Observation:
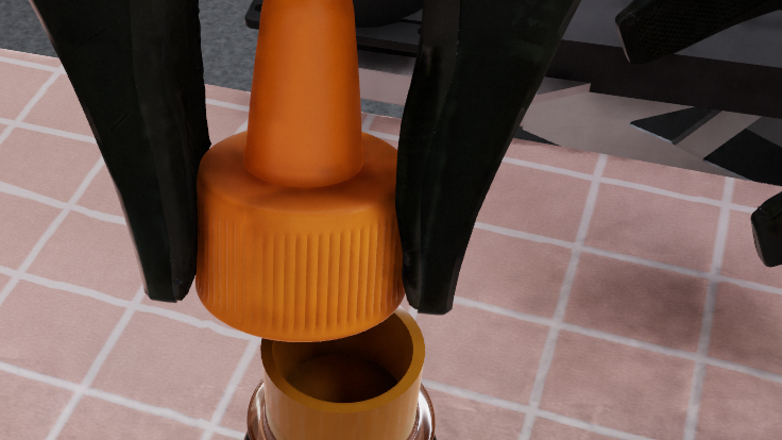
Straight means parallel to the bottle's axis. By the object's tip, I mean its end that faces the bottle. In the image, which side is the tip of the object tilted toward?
Left
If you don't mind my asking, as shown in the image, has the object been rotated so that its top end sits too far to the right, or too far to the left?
Its top end sits 2° too far to the right.
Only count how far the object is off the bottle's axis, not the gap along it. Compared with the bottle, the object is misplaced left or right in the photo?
Left
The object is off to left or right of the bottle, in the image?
Left
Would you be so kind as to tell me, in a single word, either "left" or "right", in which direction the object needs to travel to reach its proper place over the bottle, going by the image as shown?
right
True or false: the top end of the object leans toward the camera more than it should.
False
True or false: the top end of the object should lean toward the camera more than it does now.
True
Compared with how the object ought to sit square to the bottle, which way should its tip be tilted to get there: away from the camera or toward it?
Away from the camera
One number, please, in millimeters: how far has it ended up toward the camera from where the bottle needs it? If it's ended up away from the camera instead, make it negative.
-3.2 mm
